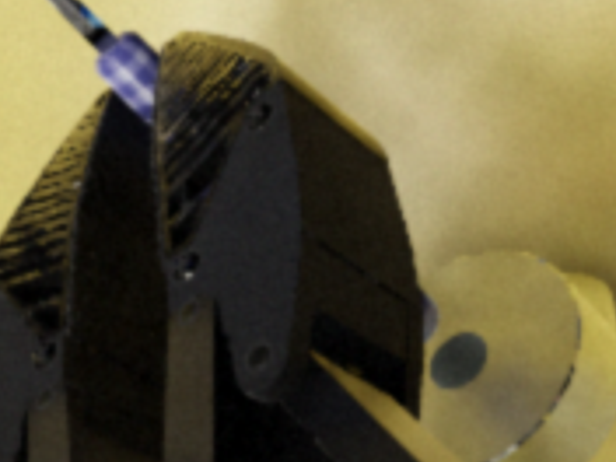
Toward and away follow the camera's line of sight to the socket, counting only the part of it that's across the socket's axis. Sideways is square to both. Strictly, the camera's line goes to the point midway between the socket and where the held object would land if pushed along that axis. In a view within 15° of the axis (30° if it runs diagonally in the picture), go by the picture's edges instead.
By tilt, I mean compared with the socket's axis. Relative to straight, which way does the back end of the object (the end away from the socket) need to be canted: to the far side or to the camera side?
Camera side

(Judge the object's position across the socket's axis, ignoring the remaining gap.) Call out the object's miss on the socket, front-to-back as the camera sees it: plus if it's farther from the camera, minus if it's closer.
+6 mm

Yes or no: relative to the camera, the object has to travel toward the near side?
Yes

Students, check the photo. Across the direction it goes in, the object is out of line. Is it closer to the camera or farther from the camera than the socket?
Farther
